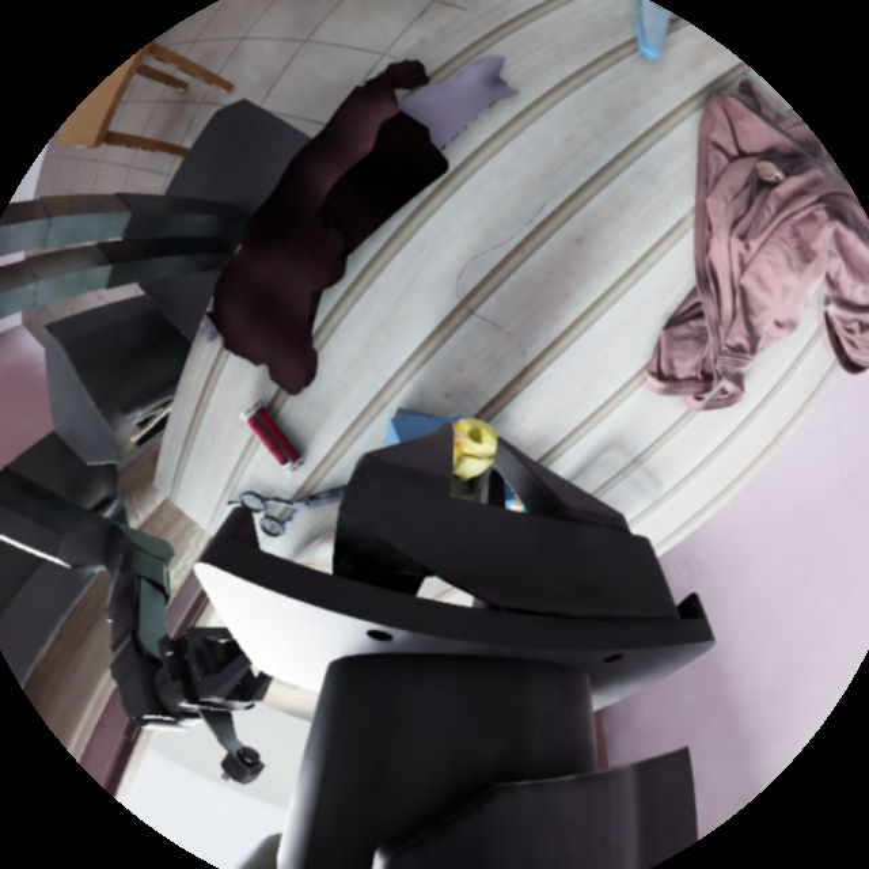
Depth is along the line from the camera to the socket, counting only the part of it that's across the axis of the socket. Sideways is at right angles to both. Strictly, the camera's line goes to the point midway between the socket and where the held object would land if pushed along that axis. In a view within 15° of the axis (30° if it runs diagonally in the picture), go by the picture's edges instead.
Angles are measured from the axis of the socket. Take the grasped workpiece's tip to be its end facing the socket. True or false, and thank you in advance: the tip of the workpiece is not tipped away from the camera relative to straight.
False
